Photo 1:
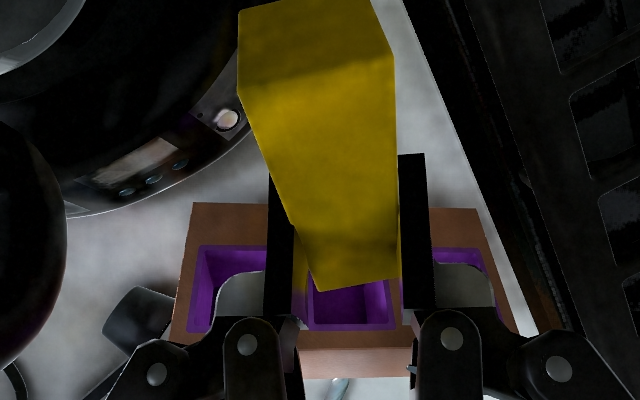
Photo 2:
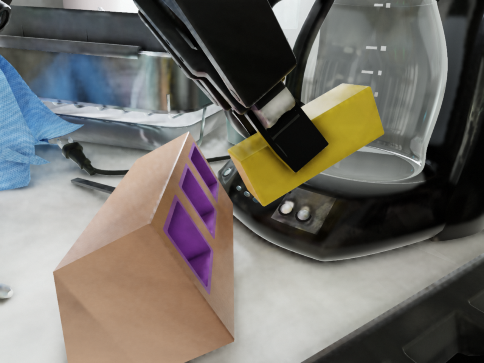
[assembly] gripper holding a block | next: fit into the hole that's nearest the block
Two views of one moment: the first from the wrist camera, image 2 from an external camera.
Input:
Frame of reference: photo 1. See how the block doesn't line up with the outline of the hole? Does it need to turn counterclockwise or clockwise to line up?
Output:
clockwise
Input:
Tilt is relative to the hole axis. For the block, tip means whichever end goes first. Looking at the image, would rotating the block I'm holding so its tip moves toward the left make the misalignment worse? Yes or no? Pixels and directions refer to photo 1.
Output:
No
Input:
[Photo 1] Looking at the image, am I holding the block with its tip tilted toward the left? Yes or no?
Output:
No
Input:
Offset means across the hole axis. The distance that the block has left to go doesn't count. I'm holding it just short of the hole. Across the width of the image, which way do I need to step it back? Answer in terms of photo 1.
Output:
To the right.
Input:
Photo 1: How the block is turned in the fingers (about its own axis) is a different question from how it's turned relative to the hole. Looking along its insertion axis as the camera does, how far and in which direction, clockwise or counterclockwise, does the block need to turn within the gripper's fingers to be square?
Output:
It needs to turn 9° clockwise in the fingers.
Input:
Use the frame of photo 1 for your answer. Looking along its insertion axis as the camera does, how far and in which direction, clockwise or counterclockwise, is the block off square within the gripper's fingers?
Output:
It's 9° counterclockwise off square in the fingers.
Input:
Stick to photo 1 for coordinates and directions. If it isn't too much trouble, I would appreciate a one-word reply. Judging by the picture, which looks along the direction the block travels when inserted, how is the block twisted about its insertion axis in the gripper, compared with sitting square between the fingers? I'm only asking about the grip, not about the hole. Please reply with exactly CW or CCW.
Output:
CCW
